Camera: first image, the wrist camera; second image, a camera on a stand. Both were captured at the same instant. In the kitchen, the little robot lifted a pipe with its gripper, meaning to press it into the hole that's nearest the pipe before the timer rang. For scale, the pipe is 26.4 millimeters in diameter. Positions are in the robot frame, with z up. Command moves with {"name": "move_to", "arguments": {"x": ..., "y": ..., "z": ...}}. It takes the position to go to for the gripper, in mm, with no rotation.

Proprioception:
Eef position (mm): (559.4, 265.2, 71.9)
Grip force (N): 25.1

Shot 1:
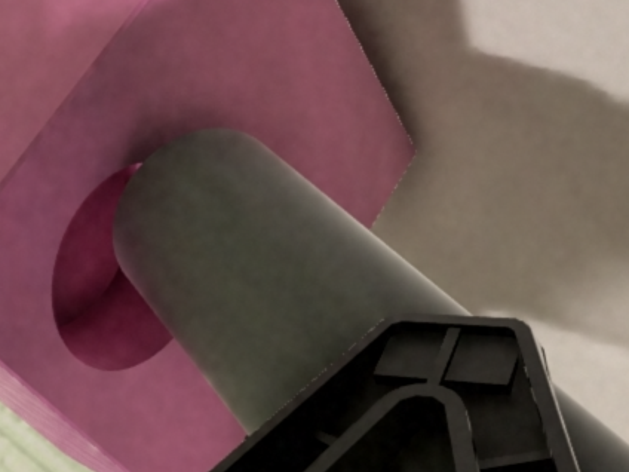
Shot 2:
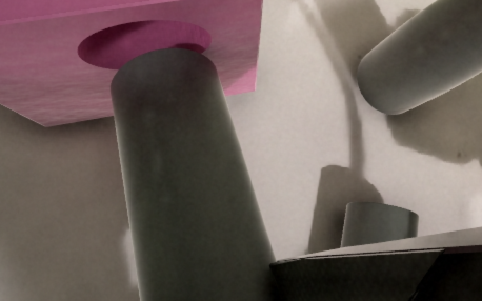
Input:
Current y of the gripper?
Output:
265.2 mm
